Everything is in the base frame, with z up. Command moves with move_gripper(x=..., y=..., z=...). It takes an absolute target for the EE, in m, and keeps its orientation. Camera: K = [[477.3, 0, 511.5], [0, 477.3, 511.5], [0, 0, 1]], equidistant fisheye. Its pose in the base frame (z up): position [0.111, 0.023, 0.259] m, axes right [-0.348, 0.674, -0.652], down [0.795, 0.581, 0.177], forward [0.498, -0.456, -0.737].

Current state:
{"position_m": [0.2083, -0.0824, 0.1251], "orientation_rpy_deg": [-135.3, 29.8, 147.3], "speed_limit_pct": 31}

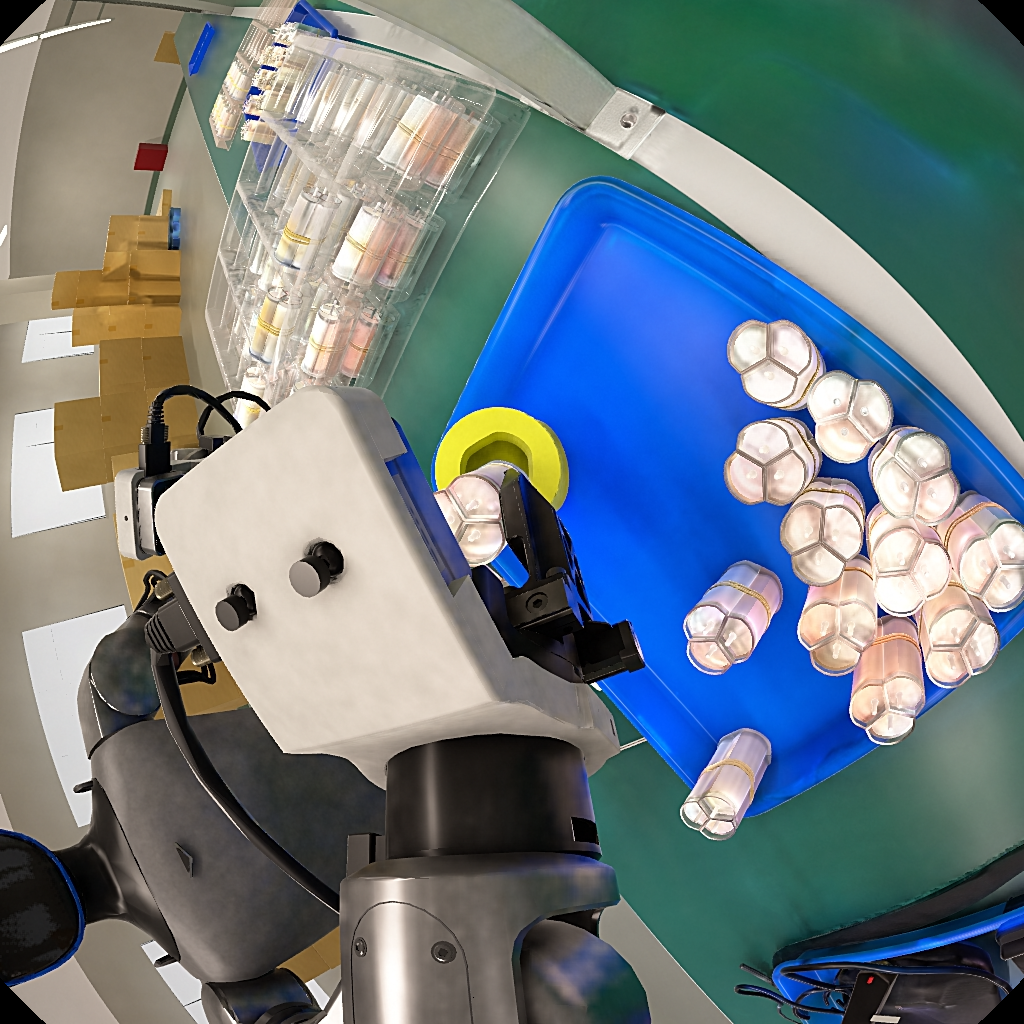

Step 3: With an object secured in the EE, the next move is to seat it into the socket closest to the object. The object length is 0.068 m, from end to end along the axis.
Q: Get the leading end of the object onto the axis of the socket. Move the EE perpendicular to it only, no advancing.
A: move_gripper(x=0.1957, y=-0.0906, z=0.1223)
